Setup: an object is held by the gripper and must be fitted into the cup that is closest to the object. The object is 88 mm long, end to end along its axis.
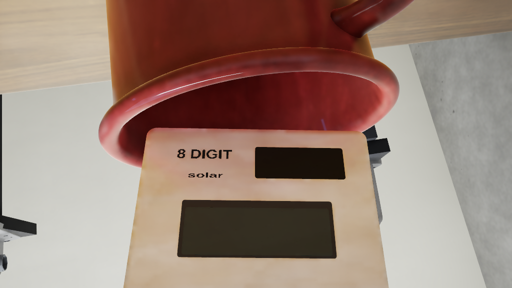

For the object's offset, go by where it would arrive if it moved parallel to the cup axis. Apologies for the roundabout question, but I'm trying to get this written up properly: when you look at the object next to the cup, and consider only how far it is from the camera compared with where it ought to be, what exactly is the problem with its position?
It's too close to the camera
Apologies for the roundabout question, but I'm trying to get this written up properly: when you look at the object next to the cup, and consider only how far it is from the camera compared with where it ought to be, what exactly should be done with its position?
Move it farther from the camera
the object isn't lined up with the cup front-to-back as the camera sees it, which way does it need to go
back, away from the camera
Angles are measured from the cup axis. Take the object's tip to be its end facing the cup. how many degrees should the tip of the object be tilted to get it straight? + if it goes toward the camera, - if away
+14.4°
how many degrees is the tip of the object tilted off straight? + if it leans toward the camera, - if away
-14.4°
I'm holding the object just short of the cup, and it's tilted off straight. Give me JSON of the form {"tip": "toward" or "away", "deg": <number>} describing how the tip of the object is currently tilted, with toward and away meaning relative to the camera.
{"tip": "away", "deg": 14.4}
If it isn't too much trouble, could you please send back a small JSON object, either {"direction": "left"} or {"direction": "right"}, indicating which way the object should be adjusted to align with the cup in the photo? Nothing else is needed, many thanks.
{"direction": "left"}
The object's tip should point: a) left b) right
a
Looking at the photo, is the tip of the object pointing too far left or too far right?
It's pointing too far right.
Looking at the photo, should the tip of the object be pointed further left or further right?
It should be pointed further left.
